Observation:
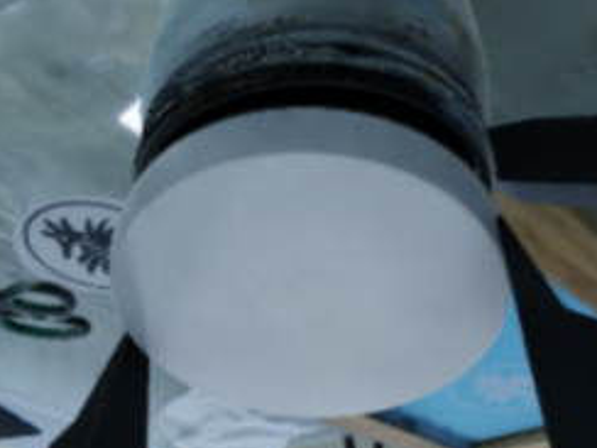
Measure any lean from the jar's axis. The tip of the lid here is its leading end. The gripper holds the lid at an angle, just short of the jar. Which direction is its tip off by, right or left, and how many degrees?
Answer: Right, 2 degrees
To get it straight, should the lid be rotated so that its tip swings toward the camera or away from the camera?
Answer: Toward the camera
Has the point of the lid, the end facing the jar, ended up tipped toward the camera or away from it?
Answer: Away from it
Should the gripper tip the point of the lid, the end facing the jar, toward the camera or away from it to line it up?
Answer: Toward the camera
